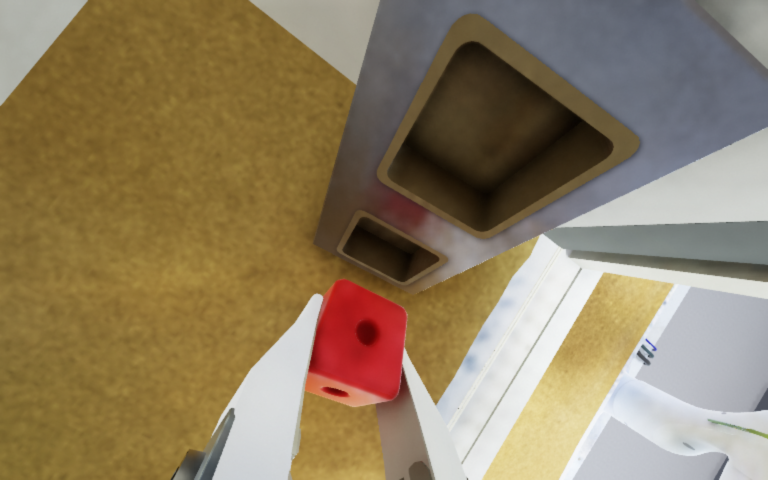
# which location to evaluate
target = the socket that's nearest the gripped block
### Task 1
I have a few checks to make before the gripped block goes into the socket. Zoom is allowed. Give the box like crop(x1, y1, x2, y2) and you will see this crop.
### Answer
crop(250, 140, 540, 430)
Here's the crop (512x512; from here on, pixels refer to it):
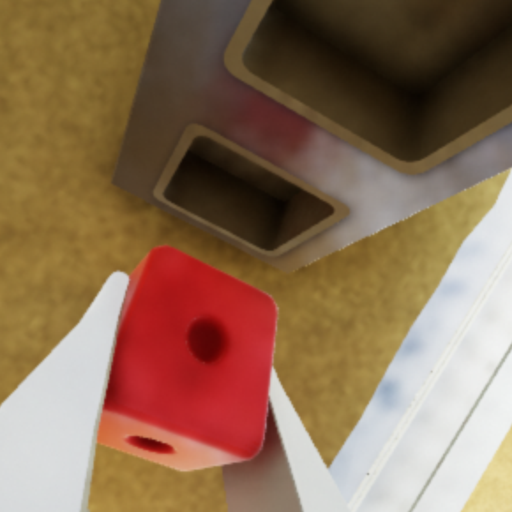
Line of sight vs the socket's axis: 60°
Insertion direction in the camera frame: [0.32, -0.77, 0.54]
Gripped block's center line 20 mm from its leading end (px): (170, 374)
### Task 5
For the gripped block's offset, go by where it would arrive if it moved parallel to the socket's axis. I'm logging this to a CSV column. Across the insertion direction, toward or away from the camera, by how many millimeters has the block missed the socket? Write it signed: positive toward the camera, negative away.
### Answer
-6.4
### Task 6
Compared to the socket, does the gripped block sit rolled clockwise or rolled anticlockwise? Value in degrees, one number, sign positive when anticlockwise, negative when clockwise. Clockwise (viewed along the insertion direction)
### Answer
-5
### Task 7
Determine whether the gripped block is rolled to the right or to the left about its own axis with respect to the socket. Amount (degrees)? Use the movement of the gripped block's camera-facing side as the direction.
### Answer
5° right
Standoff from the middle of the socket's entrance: 26.4 mm
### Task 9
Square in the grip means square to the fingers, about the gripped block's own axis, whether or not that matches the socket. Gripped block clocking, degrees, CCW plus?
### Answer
+3°
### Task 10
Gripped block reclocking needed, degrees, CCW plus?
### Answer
-3°
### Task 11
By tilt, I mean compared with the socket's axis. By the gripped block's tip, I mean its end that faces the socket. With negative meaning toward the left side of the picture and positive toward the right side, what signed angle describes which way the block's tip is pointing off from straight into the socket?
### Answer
-6°
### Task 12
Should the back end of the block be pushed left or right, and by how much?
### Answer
Left, 6°
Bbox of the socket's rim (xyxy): [160, 131, 340, 253]
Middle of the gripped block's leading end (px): (192, 293)
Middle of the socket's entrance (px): (239, 202)
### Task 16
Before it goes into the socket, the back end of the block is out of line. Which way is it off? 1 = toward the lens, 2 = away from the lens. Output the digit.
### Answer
1
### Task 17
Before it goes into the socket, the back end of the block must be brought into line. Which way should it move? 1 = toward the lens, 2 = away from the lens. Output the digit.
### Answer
2
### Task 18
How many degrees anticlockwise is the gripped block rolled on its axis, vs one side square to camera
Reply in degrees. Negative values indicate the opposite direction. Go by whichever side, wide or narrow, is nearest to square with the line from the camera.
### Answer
-19
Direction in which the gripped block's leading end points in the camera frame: [0.17, -0.68, 0.71]
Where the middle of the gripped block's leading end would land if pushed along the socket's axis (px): (227, 209)
